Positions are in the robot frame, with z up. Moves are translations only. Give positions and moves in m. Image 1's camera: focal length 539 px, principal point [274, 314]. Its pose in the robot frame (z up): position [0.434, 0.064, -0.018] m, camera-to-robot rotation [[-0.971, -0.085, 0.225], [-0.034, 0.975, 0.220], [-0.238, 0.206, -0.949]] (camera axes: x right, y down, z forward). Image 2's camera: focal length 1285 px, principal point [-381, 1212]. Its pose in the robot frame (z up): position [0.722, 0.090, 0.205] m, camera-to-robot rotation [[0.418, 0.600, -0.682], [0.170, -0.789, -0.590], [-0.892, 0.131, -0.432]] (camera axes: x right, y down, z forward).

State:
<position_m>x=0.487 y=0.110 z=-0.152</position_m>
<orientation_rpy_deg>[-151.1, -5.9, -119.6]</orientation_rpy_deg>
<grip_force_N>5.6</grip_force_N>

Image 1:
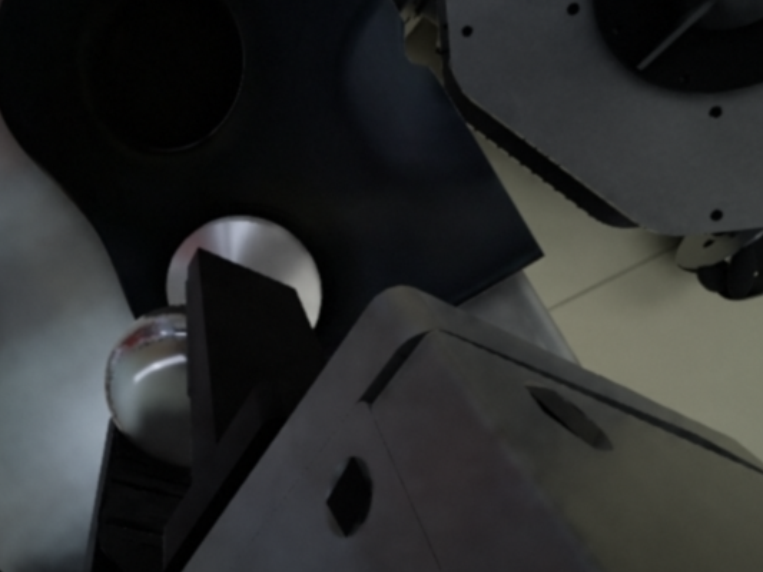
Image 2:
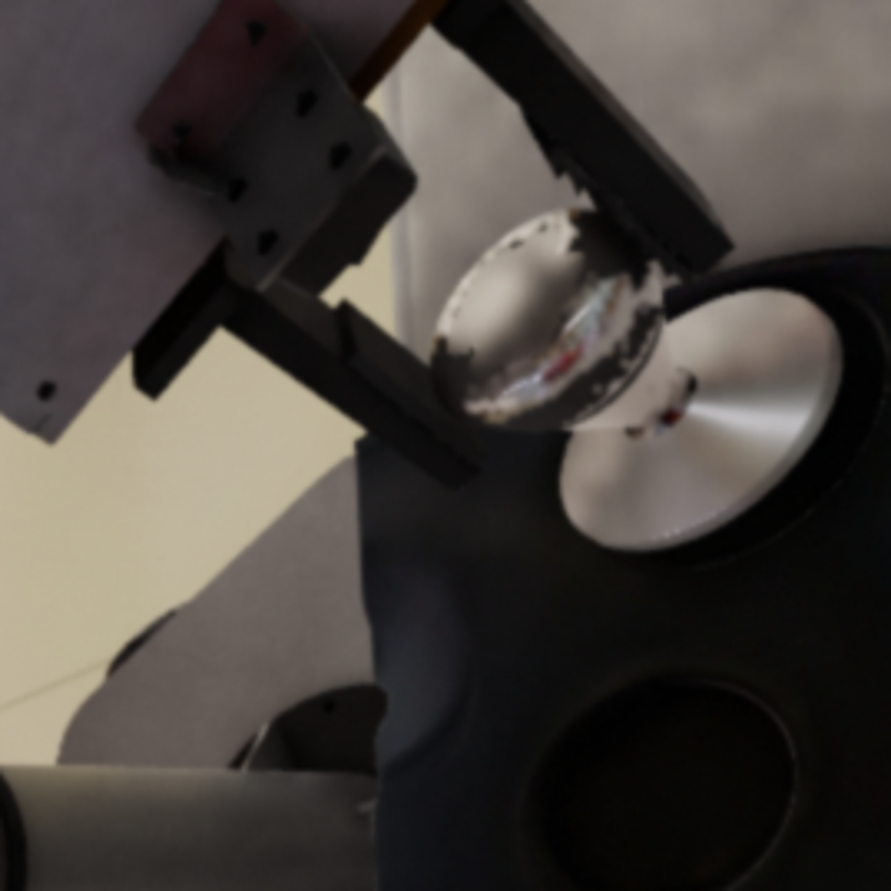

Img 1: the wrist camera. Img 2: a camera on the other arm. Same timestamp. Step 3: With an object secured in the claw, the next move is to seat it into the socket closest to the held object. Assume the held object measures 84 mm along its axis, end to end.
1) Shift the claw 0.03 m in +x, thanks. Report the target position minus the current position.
x=0.030 y=0.000 z=0.000
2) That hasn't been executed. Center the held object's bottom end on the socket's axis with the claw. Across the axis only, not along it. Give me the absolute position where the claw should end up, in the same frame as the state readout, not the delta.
x=0.487 y=0.110 z=-0.152
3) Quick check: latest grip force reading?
5.6 N
